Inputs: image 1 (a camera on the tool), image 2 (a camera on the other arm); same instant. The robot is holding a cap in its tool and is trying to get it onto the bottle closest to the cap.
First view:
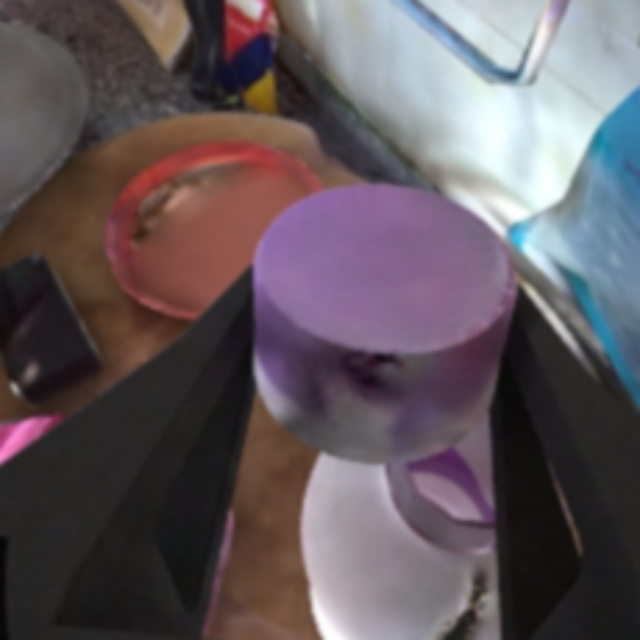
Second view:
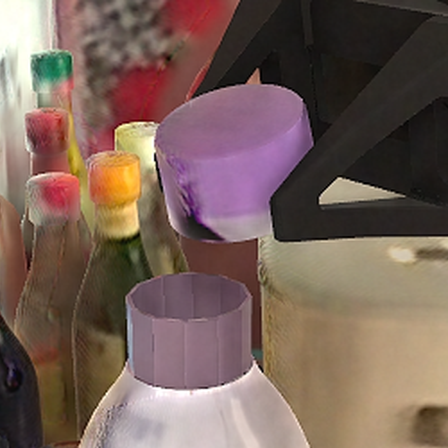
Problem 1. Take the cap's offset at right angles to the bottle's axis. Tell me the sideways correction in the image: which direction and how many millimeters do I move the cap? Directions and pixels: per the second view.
Left, 19 mm
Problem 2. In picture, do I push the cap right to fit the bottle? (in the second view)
No
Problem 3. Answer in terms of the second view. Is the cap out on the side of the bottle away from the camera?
No
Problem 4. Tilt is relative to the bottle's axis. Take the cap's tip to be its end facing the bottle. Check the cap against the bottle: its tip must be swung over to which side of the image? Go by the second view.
Left
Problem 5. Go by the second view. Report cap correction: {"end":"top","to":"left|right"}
{"end":"top","to":"right"}
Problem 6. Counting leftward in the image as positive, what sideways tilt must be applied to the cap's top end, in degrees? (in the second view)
-11°
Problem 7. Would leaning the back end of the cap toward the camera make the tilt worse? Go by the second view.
Yes
